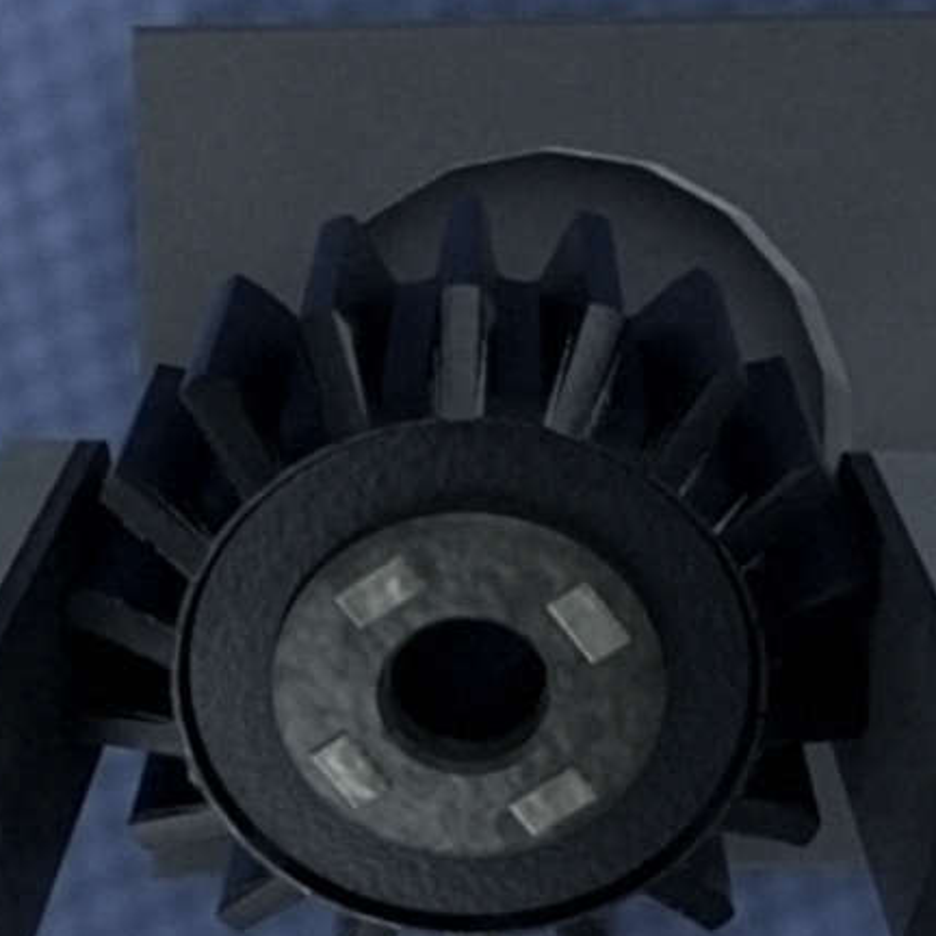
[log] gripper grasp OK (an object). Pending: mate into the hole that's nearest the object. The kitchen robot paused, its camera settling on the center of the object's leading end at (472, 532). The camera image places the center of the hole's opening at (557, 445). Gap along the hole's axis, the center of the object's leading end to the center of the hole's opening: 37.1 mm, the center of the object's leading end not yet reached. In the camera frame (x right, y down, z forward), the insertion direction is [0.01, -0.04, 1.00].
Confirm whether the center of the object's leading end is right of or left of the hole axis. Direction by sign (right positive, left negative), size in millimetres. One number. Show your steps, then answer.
Leading end at (472, 532), hole at (557, 445)
Gap along the axis ≈ 37.1 mm
Pushed straight in, it lands at (468, 466)
Its miss has a component of 88.9 px left
Scale that way ≈ 11.14 px/mm
Offset = 88.9 / 11.14 = 8.0 mm
Final answer: -8.0
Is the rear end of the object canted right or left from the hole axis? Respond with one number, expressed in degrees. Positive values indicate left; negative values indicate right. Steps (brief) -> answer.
Leading end at (472, 532)
20 mm back along its center line: (468, 675)
If it were straight, that would be at (475, 583)
The difference has a component of 6.5 px left
At about 15.73 px/mm, that's 6.5 / 15.73 = 0.4 mm
Its rear end leans asin(0.4 / 20) = 1° that way, so its leading end points right
Final answer: 1
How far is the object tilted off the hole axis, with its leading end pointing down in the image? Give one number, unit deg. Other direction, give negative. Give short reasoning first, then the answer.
Leading end at (472, 532)
20 mm back along its center line: (468, 675)
If it were straight, that would be at (475, 583)
The difference has a component of 95.0 px down in the image
At about 15.62 px/mm, that's 95.0 / 15.62 = 6.1 mm
Its rear end leans asin(6.1 / 20) = 18° that way, so its leading end points up in the image
Final answer: -18
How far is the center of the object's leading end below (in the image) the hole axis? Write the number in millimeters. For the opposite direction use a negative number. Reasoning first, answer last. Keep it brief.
Leading end at (472, 532), hole at (557, 445)
Gap along the axis ≈ 37.1 mm
Pushed straight in, it lands at (468, 466)
Its miss has a component of 21.8 px down in the image
Scale that way ≈ 11.1 px/mm
Offset = 21.8 / 11.1 = 2.0 mm
Final answer: 2.0
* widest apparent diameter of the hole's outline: 594 px
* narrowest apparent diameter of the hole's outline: 581 px
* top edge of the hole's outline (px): (558, 147)
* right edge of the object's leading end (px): (833, 536)
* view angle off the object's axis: 27 deg
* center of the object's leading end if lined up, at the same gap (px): (582, 505)
